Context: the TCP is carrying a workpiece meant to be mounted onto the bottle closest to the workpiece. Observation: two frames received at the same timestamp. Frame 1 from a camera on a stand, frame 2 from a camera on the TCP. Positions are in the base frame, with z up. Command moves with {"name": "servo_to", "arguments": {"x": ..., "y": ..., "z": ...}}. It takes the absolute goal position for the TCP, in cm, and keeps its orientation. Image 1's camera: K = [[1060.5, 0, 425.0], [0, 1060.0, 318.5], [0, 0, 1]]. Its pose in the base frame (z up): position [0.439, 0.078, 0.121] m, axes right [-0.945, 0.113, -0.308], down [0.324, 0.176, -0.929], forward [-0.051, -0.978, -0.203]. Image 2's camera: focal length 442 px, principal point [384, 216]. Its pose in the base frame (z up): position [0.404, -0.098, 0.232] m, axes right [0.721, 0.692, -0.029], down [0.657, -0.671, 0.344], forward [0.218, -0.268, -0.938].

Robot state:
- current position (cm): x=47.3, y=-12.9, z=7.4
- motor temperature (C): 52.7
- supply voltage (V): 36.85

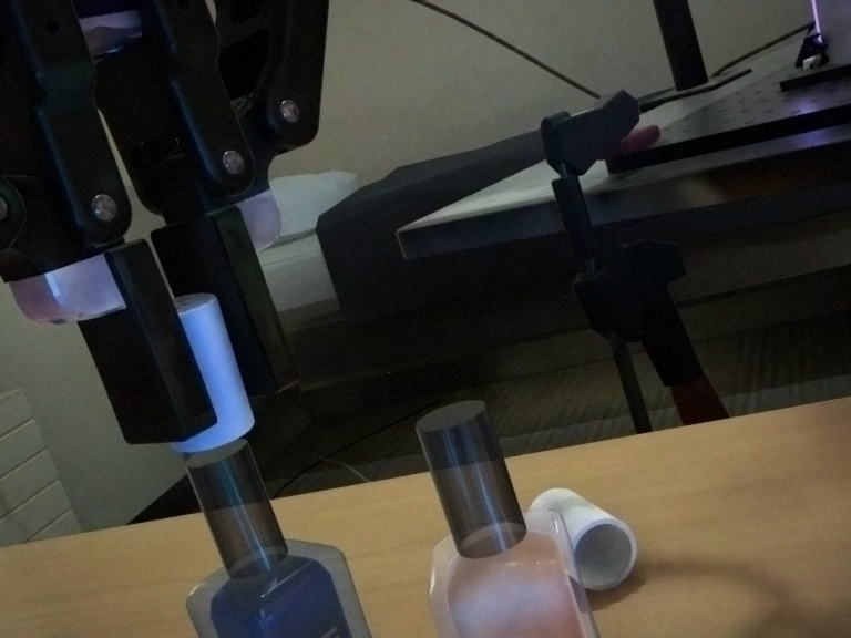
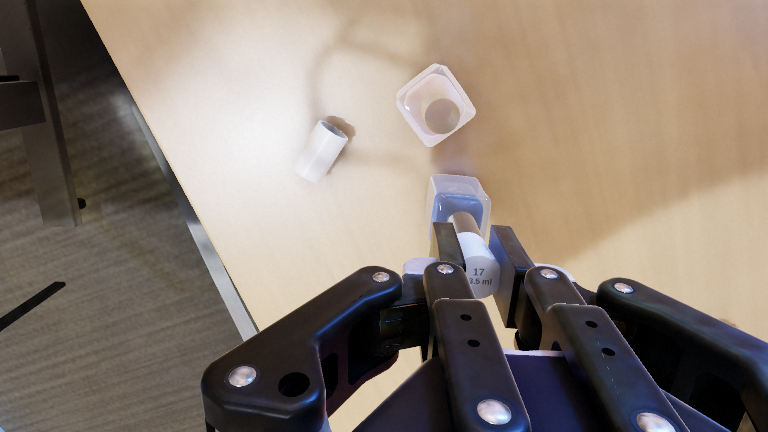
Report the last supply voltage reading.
36.85 V

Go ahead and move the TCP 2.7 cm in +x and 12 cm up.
{"name": "servo_to", "arguments": {"x": 50.0, "y": -12.9, "z": 19.4}}

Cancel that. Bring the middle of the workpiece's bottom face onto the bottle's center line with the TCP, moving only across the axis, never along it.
{"name": "servo_to", "arguments": {"x": 47.4, "y": -12.7, "z": 7.4}}
